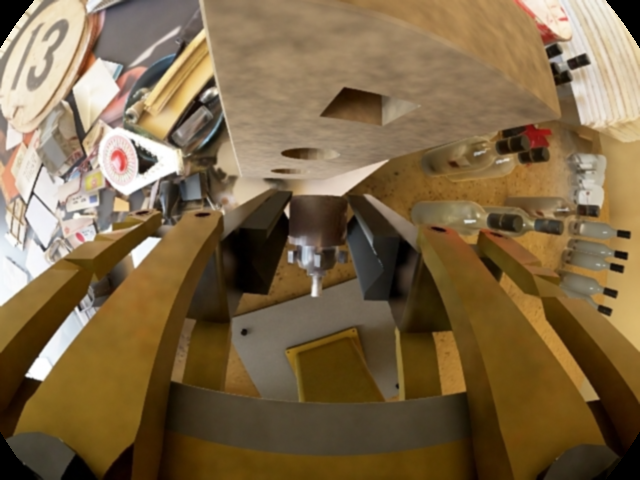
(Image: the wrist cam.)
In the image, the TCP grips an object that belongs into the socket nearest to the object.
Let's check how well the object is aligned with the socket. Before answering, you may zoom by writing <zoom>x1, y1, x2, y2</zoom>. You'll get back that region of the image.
<zoom>220, 50, 440, 270</zoom>
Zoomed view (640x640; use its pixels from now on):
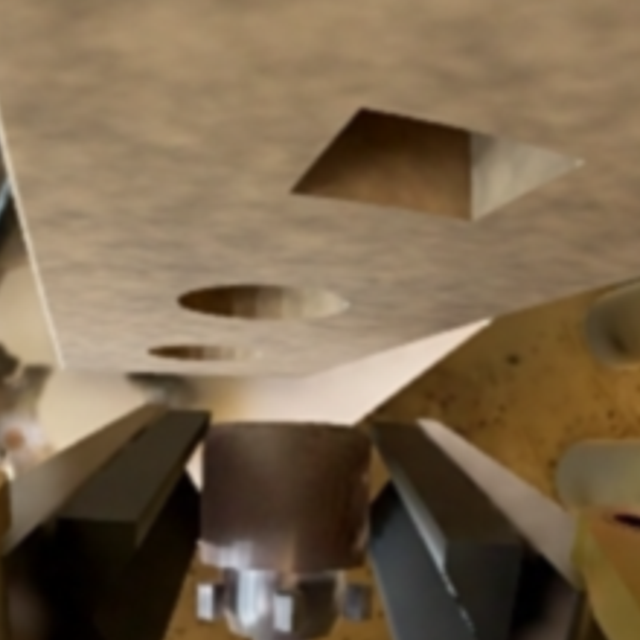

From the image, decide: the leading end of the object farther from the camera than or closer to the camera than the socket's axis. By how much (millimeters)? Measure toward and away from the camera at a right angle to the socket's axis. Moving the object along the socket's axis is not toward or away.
Can't tell exactly from this view: somewhere between 3.0 mm closer and 8.0 mm farther. A closer look or another angle would help.

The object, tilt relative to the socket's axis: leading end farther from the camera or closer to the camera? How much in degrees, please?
Farther, 1.1 deg

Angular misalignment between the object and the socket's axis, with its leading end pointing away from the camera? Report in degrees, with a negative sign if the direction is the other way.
1.1
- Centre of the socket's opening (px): (262, 304)
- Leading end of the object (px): (287, 426)
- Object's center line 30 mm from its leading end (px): (283, 600)
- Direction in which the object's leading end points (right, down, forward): [0.02, -0.99, -0.10]
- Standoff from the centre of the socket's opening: 21.4 mm
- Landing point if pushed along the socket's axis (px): (290, 304)
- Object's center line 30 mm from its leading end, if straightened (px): (282, 599)
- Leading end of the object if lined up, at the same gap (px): (258, 425)
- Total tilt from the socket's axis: 1.1 deg
